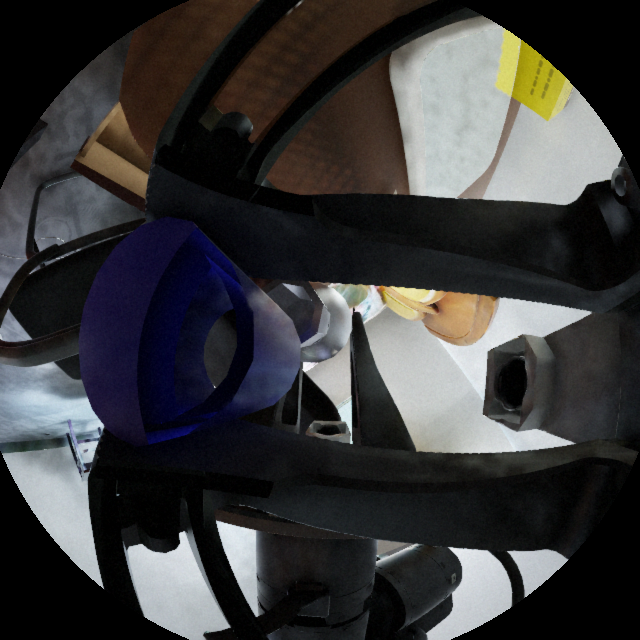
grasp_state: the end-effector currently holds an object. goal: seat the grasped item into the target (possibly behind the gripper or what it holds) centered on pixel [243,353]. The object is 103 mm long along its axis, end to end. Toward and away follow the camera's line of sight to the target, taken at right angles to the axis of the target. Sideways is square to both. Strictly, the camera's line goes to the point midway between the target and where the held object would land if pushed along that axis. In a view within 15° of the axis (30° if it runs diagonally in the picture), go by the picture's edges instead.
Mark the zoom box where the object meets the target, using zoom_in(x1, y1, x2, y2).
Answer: zoom_in(110, 140, 470, 500)
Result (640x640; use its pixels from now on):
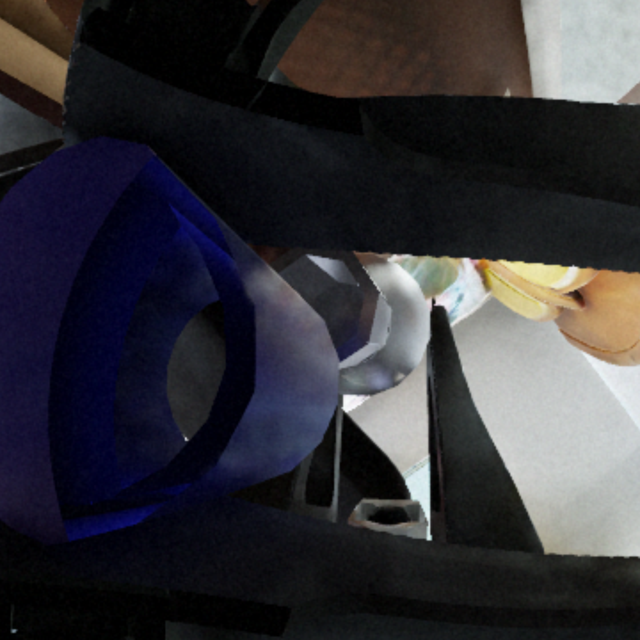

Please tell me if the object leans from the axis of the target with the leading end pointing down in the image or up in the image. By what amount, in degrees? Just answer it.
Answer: down, 7.7 degrees

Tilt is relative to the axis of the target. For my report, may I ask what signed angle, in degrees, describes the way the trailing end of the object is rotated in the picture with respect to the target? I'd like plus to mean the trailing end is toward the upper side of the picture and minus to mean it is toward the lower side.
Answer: +7.7°

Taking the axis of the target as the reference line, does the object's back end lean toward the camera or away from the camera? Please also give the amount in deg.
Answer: away, 4.0 degrees

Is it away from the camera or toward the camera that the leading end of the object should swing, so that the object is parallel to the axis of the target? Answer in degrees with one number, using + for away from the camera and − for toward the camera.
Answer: 4.0

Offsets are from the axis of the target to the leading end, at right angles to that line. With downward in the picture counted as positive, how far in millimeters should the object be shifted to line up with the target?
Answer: +9.4 mm

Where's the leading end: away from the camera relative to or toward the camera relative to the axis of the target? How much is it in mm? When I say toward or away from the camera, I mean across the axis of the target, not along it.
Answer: toward, 0.4 mm
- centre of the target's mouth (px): (238, 379)
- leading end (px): (313, 305)
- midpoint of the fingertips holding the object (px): (384, 313)
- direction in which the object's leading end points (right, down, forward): [-0.12, -0.07, -0.99]

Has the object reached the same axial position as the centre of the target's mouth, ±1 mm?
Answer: no
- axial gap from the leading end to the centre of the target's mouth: 7.2 mm
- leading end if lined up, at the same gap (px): (267, 385)
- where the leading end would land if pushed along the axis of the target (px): (292, 284)
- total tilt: 8.7 degrees
